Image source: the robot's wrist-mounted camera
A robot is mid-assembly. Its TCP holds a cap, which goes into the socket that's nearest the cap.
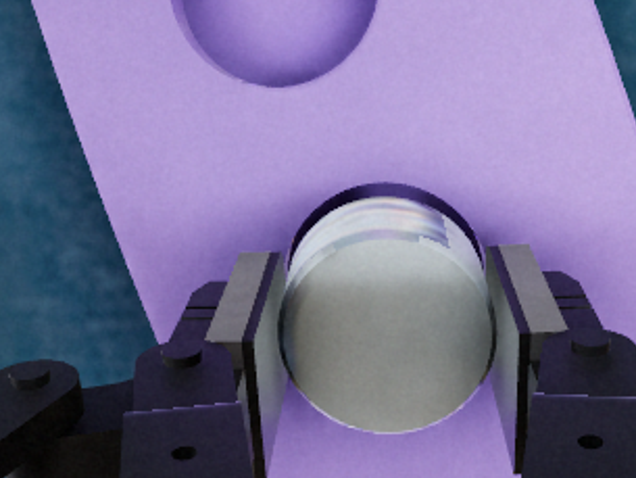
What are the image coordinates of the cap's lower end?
(386, 294)
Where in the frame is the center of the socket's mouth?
(386, 289)
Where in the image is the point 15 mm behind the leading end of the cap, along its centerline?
(388, 332)
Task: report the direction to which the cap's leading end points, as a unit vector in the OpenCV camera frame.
[0.00, -0.27, 0.96]
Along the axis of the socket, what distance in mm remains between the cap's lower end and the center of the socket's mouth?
Can't tell exactly from nearly end-on: roughly 0 to 15 mm. A look from the side would settle it.
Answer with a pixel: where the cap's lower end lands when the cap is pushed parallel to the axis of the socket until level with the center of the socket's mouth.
(386, 289)
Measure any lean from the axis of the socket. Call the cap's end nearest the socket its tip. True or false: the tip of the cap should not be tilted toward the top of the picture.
True
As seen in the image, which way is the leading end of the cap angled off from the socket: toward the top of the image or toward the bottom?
top
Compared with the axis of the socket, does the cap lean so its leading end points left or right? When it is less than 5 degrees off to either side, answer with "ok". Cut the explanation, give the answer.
ok
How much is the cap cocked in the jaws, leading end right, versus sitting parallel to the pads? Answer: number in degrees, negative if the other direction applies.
0
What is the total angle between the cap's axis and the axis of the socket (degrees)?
11 degrees
